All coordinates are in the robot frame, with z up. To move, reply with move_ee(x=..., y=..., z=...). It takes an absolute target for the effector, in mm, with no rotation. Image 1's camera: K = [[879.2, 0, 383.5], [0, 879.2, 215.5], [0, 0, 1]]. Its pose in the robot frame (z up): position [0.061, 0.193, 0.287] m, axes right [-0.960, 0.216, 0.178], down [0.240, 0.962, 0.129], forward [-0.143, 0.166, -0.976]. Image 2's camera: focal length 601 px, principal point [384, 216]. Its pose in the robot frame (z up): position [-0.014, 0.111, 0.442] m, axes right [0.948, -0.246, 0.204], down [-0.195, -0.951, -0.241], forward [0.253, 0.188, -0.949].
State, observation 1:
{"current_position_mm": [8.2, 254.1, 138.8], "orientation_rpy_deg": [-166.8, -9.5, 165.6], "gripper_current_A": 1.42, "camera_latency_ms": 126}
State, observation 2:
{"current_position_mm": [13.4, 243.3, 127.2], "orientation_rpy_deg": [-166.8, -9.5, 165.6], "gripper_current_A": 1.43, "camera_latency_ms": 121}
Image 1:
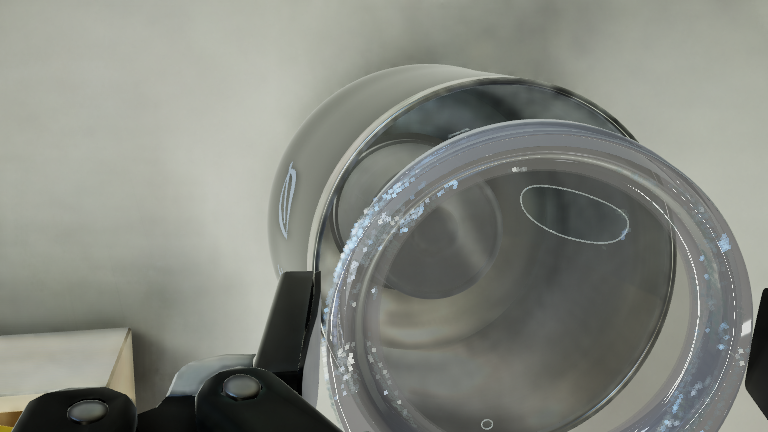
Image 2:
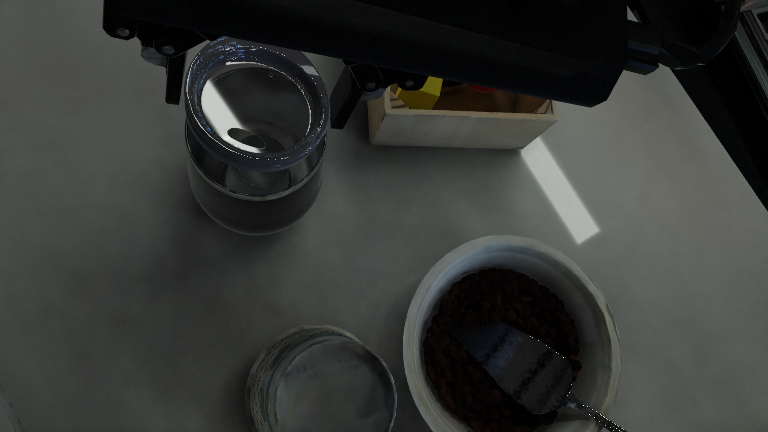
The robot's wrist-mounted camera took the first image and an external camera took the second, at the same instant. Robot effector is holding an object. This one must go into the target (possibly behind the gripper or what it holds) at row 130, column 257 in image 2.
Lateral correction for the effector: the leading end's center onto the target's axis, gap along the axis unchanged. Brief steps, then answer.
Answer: Now at [13.4, 243.3, 127.2]
Move by [0.0, -4.6, 0.0]
x: 13.4 + 0.0 = 13.4
y: 243.3 - 4.6 = 238.7
z: 127.2 + 0.0 = 127.2
=> move_ee(x=13.4, y=238.7, z=127.2)
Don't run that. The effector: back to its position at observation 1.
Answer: move_ee(x=8.2, y=254.1, z=138.8)
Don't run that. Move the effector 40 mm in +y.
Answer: move_ee(x=13.4, y=283.3, z=127.2)
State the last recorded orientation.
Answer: [-166.8, -9.5, 165.6]
